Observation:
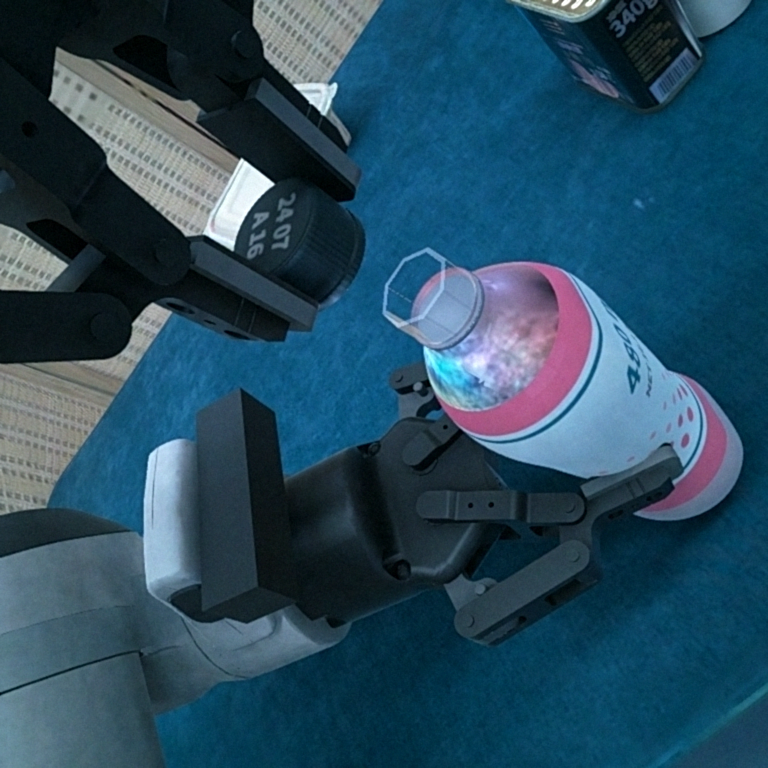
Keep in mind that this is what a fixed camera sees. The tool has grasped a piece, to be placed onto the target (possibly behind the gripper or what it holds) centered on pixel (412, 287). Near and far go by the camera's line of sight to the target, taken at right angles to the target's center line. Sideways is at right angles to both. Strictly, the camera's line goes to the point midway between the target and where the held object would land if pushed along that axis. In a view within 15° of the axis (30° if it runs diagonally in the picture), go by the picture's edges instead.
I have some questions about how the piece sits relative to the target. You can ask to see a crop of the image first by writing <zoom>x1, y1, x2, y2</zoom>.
<zoom>220, 130, 490, 400</zoom>
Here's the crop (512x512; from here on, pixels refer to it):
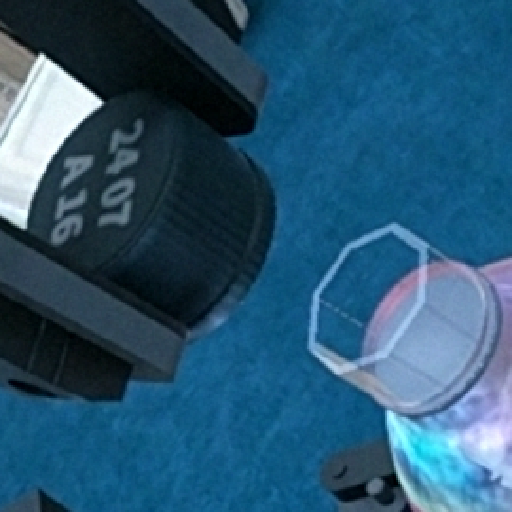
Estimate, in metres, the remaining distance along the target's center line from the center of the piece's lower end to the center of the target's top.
0.0300 m
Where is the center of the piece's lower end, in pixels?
(192,252)
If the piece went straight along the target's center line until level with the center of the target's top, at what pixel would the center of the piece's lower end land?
(335,337)
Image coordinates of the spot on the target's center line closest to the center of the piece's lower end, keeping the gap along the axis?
(224,207)
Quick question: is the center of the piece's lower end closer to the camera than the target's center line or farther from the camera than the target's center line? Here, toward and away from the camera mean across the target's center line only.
farther
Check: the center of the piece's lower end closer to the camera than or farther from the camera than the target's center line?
farther
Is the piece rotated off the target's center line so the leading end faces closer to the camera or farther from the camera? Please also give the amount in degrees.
farther, 6°
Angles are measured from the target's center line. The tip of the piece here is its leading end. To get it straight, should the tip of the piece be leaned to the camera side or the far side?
Lean it 6° to the camera side.
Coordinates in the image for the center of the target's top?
(365,298)
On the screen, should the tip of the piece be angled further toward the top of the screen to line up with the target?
Yes
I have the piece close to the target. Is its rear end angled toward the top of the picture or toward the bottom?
Top
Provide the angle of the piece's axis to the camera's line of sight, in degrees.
54°
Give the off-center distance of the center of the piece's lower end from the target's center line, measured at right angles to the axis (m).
0.0078 m
